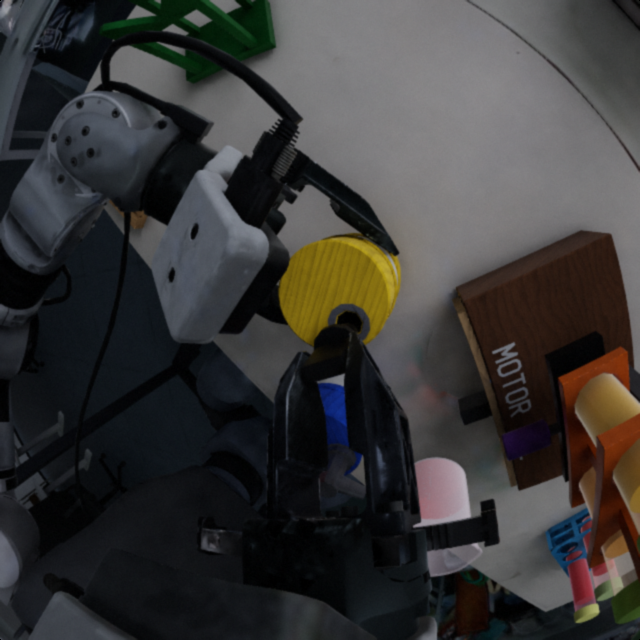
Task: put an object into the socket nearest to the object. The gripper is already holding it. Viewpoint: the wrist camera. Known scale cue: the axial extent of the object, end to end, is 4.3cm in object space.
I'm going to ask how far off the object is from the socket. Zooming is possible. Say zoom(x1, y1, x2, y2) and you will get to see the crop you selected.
zoom(290, 280, 390, 380)
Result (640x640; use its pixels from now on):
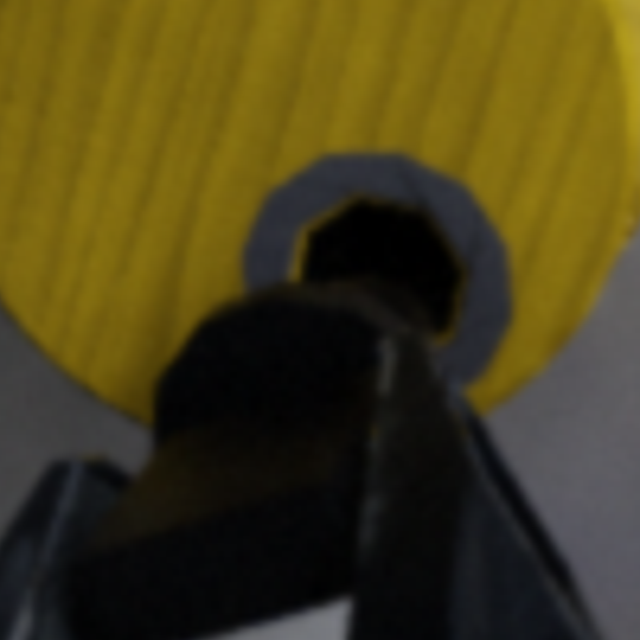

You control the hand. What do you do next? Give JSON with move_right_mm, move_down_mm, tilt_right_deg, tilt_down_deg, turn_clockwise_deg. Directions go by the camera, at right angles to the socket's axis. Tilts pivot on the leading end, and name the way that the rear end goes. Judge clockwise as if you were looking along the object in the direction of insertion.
{"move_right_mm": -0.3, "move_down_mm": -3.6, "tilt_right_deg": 0, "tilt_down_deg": -1, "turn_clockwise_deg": 0}

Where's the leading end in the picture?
x=374, y=333

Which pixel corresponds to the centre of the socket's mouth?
x=375, y=285

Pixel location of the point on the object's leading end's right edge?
x=437, y=340

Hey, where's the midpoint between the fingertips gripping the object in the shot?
x=266, y=396

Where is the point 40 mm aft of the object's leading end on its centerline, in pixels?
x=230, y=560

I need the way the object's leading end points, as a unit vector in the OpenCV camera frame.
[0.31, -0.32, 0.90]

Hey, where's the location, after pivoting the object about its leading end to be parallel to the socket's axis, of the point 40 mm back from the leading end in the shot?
x=227, y=547

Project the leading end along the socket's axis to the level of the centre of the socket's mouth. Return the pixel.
x=378, y=327
